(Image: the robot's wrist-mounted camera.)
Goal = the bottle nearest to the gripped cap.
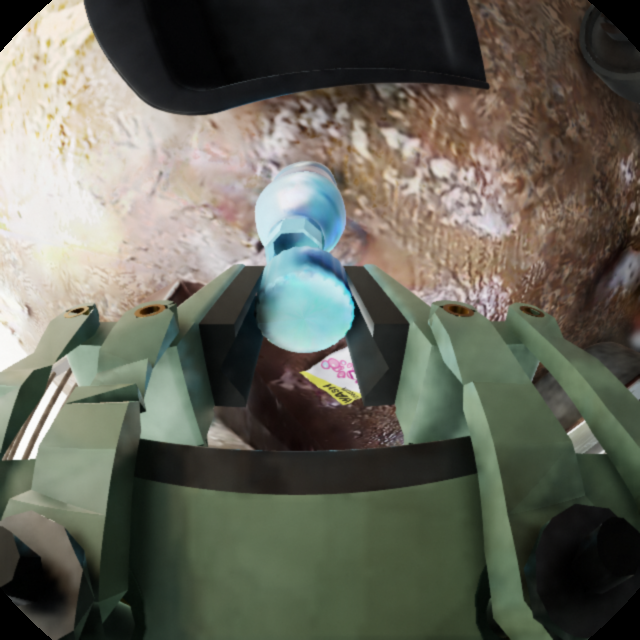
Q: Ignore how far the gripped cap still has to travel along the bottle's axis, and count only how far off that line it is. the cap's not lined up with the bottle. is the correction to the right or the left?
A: to the left
